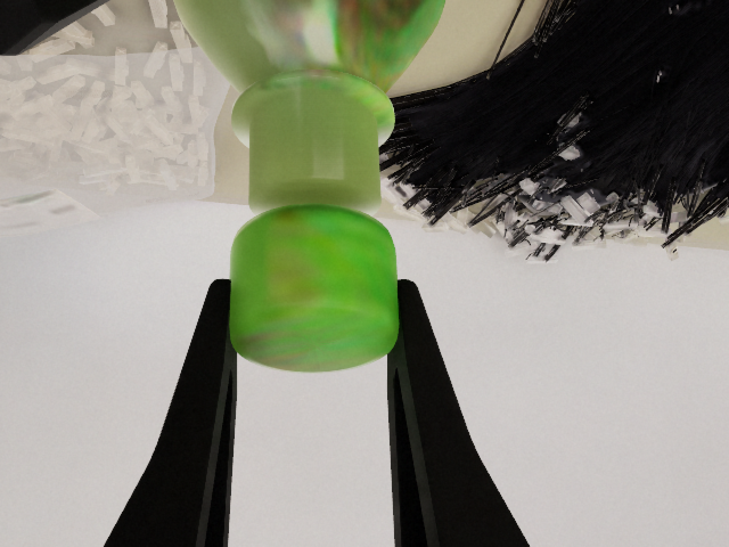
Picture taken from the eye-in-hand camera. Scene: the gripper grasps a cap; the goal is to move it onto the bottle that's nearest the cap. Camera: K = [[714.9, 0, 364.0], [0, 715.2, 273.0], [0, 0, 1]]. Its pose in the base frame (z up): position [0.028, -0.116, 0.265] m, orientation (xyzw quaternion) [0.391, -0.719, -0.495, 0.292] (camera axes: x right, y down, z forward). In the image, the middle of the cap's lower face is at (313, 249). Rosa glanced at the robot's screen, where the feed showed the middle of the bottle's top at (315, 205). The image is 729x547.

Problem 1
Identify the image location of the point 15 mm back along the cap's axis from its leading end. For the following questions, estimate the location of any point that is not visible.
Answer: (314, 323)
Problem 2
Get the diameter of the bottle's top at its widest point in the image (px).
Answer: 133 px
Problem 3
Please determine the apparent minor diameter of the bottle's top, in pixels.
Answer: 57 px
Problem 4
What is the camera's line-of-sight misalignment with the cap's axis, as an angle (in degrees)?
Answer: 58°
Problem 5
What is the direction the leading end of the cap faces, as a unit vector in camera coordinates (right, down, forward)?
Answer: [-0.04, -0.87, 0.49]
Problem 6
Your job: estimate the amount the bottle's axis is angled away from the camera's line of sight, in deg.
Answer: 65°
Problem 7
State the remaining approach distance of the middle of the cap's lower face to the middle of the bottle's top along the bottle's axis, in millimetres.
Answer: 7.3 mm
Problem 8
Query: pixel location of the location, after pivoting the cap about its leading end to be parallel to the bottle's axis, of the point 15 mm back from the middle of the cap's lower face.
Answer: (314, 328)
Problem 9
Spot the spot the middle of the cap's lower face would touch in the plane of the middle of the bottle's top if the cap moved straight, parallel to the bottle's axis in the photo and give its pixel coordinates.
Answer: (313, 213)
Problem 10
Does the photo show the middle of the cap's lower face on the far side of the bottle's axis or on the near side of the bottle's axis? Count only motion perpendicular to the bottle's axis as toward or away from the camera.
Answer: Far side
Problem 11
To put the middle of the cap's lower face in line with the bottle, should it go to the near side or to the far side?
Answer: Near side
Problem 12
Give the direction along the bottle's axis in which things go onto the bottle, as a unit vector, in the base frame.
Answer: [0.00, 0.00, -1.00]
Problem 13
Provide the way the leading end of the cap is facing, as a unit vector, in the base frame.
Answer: [-0.14, 0.10, -0.99]
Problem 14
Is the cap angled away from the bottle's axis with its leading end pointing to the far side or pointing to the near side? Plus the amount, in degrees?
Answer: Far side, 10°
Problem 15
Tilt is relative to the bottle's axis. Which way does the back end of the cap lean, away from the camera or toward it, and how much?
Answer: Toward the camera, 10 degrees.
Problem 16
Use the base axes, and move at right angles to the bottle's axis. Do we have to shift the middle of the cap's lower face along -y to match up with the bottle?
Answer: Yes
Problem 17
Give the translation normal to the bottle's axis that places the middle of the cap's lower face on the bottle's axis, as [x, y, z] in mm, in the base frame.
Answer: [2.8, -2.4, 0.0]
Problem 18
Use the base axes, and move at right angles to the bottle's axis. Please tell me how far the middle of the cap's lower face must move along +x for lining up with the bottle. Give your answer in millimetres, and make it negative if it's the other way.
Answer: 2.8
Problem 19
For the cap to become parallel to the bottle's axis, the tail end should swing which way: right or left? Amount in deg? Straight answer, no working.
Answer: 0°
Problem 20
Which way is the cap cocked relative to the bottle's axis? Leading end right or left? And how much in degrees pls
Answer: 0°
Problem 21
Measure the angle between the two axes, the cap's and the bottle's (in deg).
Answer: 10°
